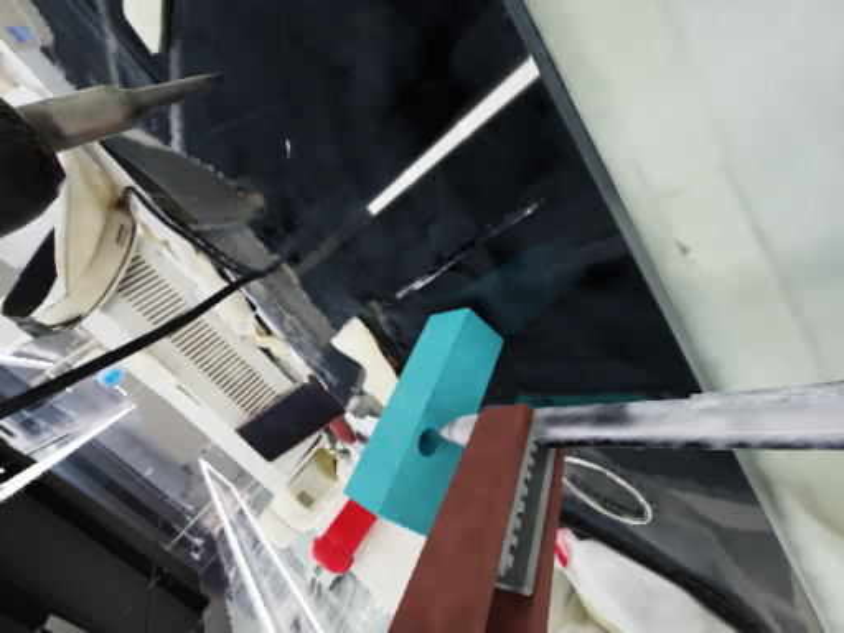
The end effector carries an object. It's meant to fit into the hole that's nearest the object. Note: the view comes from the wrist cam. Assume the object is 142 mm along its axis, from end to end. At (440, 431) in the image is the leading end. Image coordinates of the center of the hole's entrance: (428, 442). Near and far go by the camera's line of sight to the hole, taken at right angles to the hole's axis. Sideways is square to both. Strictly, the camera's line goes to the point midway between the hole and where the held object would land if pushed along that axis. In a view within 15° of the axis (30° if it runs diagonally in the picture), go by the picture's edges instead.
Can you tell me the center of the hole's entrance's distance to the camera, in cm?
15.2 cm

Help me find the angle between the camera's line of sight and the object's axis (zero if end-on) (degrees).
38.2

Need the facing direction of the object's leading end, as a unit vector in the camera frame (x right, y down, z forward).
[-0.58, 0.28, 0.77]

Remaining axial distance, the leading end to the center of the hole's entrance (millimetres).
2.7 mm

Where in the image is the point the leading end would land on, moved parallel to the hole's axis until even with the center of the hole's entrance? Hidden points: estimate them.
(436, 431)

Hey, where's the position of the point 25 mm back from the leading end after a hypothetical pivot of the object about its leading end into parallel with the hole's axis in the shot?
(484, 441)

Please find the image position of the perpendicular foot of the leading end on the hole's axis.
(432, 443)

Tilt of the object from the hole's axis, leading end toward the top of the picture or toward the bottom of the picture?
Down

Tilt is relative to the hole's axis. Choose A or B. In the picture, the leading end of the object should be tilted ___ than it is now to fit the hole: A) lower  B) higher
B

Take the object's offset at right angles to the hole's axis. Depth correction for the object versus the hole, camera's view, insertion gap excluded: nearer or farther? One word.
nearer

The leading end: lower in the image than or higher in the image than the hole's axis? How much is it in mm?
4.9 mm higher

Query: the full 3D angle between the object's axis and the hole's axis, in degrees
9.0
